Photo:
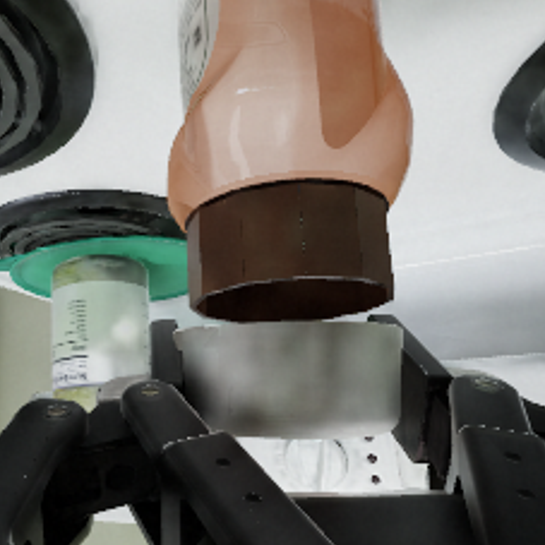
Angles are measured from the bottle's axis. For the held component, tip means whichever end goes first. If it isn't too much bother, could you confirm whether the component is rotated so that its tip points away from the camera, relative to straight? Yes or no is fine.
No
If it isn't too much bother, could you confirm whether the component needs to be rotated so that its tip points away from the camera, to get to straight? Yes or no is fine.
Yes
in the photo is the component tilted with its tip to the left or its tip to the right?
right
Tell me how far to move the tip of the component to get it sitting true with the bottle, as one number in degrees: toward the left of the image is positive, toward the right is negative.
2°
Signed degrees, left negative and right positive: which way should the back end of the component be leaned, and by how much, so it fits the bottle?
+2°
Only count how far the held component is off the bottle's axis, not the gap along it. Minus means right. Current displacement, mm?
2.1 mm
